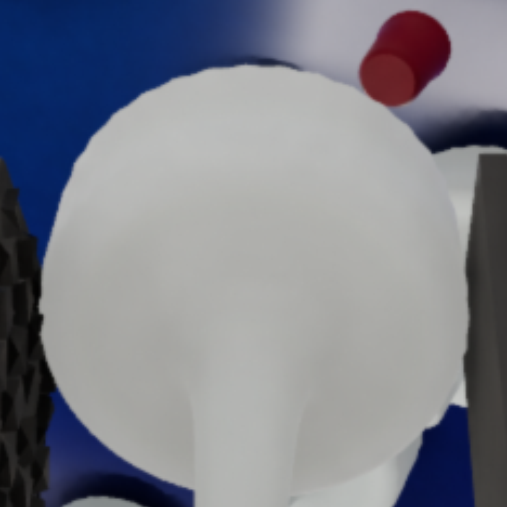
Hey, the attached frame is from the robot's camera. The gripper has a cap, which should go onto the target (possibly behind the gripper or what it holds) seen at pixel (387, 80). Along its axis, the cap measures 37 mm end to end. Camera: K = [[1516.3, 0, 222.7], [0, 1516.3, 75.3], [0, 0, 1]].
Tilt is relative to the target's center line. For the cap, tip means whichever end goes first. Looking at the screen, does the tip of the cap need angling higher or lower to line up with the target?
Lower

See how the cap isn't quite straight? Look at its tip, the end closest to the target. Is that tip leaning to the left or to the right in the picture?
Left
